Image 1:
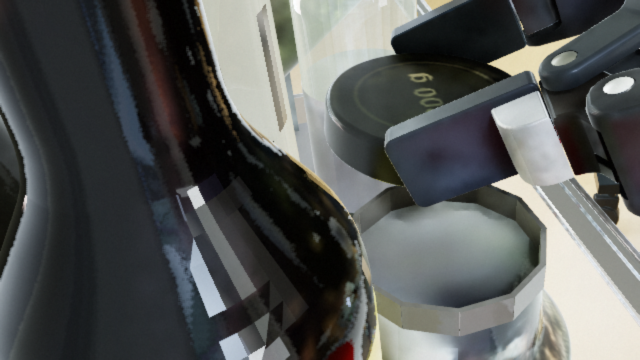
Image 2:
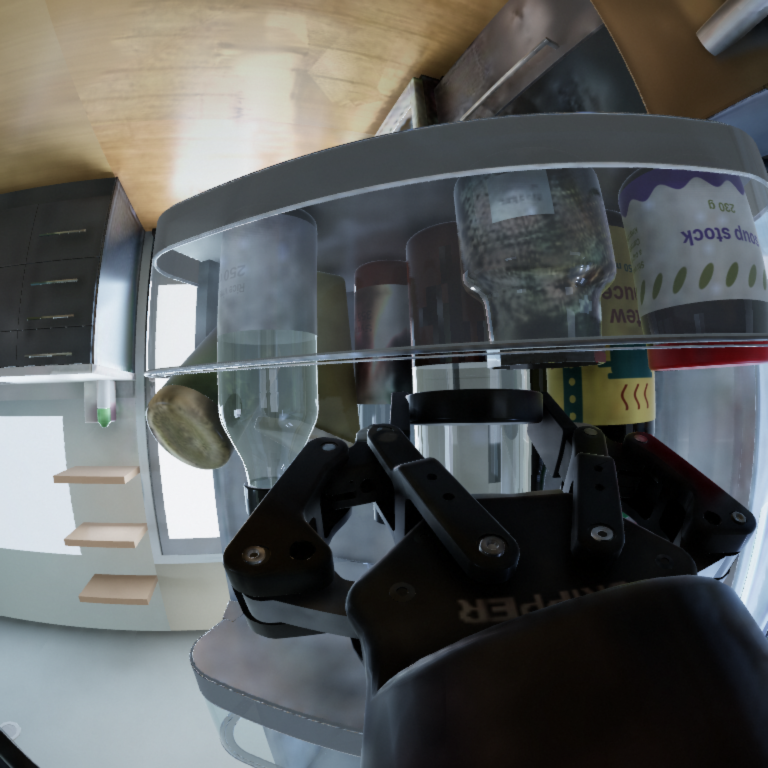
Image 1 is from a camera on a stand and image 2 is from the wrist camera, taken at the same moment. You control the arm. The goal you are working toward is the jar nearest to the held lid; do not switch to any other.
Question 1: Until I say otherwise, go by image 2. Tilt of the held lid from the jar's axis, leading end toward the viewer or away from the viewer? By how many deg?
6° away

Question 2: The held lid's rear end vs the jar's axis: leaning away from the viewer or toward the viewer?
Toward

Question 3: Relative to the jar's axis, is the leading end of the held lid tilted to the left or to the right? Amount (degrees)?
0°

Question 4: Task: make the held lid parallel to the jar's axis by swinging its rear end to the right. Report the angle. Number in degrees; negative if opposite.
0

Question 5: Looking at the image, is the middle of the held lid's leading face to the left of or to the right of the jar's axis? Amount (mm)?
32.0 mm left
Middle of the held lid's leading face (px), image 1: x=425, y=131
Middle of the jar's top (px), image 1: x=443, y=235
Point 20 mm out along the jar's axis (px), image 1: x=442, y=173
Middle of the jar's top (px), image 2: x=546, y=366
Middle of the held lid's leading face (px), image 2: x=473, y=396
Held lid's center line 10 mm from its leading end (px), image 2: x=473, y=419
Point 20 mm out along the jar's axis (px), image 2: x=547, y=413
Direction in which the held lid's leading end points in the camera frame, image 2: [0.01, -0.99, 0.12]
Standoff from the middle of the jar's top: 11.8 mm
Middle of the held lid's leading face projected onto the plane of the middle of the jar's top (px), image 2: x=472, y=368
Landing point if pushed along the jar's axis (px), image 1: x=427, y=164
